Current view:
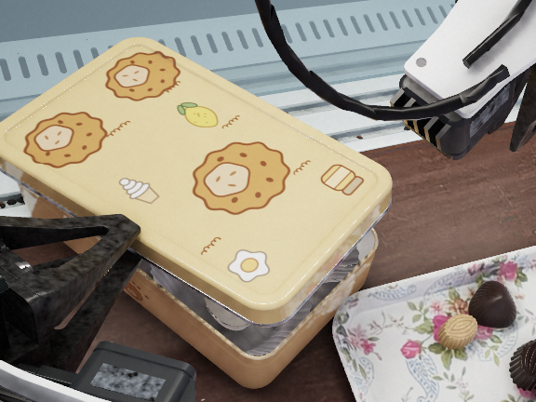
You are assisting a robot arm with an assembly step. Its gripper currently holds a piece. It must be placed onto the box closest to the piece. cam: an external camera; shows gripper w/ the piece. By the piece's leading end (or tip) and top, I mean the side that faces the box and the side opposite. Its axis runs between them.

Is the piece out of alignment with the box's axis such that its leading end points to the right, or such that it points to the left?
Right
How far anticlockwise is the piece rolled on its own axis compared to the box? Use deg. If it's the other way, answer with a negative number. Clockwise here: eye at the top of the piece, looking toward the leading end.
3.5
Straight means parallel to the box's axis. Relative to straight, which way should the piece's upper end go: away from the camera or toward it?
Its upper end should go toward the camera.
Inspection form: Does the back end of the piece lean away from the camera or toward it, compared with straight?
The back end leans 8.6° away from the camera.
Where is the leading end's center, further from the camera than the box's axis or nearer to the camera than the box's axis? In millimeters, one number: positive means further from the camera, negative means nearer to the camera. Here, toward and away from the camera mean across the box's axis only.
1.1
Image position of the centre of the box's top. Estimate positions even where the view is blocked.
(202, 200)
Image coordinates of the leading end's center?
(200, 178)
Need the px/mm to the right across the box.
1.8
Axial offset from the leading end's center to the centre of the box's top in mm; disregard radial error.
21.5 mm
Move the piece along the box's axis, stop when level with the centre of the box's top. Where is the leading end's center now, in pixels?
(200, 198)
